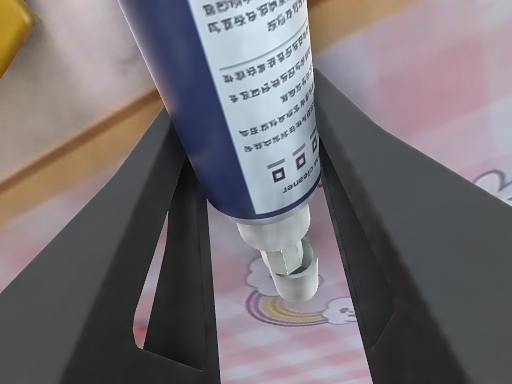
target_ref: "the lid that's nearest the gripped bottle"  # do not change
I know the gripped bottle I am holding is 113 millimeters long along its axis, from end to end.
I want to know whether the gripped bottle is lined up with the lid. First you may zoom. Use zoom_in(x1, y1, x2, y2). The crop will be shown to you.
zoom_in(190, 120, 380, 310)
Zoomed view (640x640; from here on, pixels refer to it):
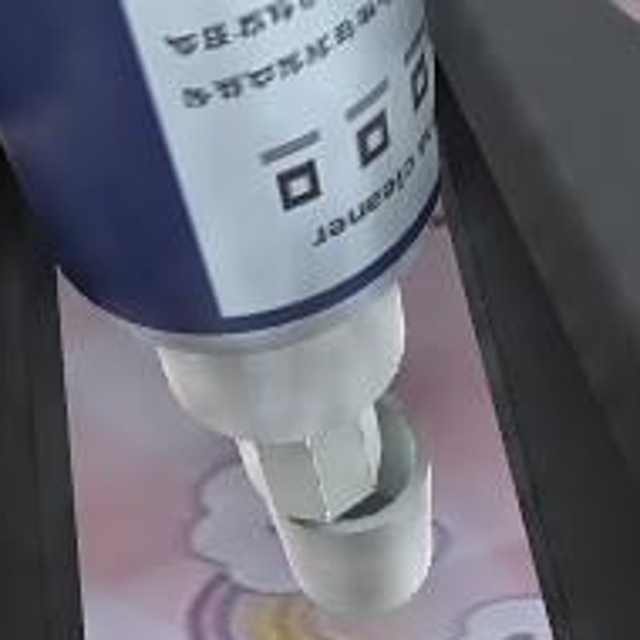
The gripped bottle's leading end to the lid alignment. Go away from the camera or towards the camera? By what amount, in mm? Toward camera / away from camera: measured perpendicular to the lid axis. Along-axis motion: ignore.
2.0 mm away
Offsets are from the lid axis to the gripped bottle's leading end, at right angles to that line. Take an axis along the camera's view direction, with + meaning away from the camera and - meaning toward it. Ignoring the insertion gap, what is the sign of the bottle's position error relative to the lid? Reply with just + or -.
-
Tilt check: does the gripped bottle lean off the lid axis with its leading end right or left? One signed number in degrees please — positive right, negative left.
1
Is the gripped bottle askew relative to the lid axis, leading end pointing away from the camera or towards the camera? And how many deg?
2° towards
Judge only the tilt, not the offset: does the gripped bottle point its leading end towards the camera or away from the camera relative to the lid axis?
Towards
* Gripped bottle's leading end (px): (315, 462)
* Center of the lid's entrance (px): (342, 454)
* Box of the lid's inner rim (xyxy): [270, 393, 415, 521]
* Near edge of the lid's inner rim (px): (356, 520)
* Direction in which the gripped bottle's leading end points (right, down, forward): [0.19, 0.65, 0.73]
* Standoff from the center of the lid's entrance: 2.9 mm
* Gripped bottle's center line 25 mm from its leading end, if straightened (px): (283, 319)
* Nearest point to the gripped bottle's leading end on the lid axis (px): (339, 440)
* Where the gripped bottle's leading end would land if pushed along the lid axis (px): (318, 476)
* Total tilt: 2°
